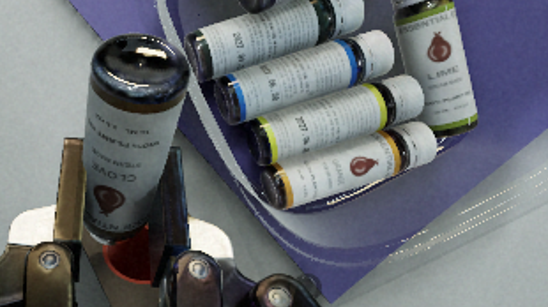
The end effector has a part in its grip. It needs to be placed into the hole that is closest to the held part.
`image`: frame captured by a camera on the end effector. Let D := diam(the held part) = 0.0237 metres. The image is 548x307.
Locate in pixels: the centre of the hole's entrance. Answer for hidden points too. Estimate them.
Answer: (140, 252)
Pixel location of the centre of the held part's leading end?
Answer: (110, 225)
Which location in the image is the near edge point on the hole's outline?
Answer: (135, 279)
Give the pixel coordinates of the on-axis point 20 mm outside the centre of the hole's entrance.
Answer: (148, 215)
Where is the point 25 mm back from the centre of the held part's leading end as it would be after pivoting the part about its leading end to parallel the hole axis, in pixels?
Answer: (119, 172)
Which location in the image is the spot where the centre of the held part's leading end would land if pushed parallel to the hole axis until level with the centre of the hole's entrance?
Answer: (107, 250)
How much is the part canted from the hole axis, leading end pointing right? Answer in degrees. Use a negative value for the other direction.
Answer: -1
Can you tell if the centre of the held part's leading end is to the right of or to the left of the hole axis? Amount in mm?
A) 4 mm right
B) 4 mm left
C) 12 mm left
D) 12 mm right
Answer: C
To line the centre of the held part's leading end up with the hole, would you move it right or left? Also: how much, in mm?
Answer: 12 mm right
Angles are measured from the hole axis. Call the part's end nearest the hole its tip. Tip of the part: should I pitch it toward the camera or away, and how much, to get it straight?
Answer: Toward, 7°
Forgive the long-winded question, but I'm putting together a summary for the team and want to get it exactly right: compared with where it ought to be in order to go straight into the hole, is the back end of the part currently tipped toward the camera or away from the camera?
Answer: Toward
